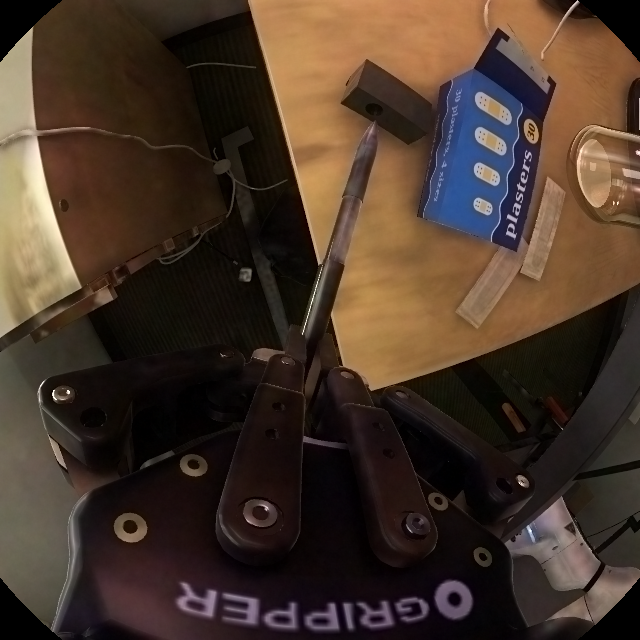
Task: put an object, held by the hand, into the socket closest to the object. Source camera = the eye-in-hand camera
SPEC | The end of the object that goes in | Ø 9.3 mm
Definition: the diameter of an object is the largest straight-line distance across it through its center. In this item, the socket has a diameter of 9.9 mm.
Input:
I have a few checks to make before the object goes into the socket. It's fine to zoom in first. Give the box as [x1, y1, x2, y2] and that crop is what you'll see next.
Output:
[330, 80, 430, 180]
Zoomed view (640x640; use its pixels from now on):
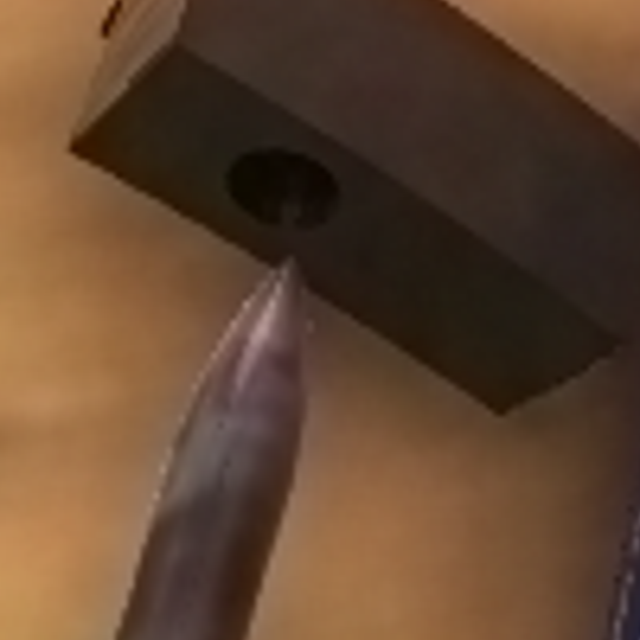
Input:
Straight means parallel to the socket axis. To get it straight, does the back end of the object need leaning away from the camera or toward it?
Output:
Toward the camera
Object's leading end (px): (291, 262)
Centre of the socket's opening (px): (283, 189)
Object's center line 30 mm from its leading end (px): (210, 539)
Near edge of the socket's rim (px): (293, 151)
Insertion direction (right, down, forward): [0.26, -0.97, 0.04]
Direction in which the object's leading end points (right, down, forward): [0.28, -0.96, -0.03]
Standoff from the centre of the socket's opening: 8.7 mm
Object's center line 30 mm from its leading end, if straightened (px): (223, 528)
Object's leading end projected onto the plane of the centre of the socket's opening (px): (308, 197)
